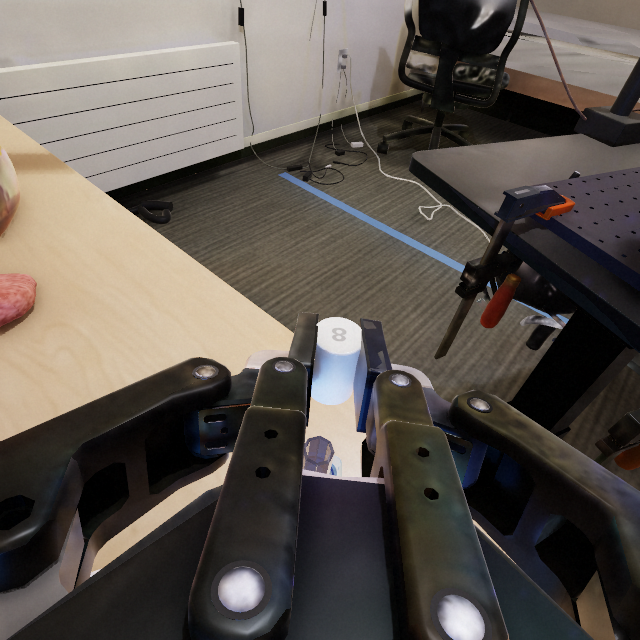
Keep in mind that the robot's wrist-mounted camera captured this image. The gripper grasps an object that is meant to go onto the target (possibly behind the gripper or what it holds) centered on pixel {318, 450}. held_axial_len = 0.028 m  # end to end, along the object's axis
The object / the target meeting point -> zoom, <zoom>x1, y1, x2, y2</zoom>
<zoom>200, 290, 420, 510</zoom>
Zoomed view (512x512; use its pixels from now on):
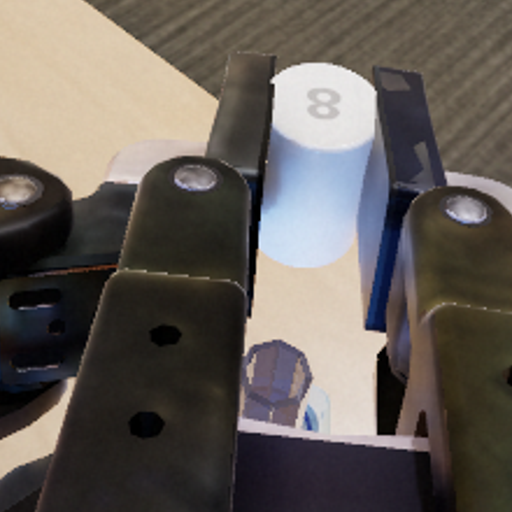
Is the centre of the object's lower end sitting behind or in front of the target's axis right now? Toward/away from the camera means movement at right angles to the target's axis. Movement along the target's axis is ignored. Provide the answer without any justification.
Behind
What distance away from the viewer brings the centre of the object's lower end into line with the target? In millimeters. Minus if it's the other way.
-9
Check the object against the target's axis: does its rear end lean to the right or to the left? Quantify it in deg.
0 degrees
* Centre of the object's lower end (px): (301, 221)
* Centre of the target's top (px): (275, 373)
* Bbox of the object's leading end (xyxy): [246, 177, 356, 268]
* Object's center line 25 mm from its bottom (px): (321, 115)
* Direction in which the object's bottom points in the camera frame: [-0.10, 0.71, 0.70]
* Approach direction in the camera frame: [-0.09, 0.70, 0.70]
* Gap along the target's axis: 33 mm
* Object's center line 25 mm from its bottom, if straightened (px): (320, 116)
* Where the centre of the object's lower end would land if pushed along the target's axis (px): (282, 327)
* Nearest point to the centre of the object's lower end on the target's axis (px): (294, 270)
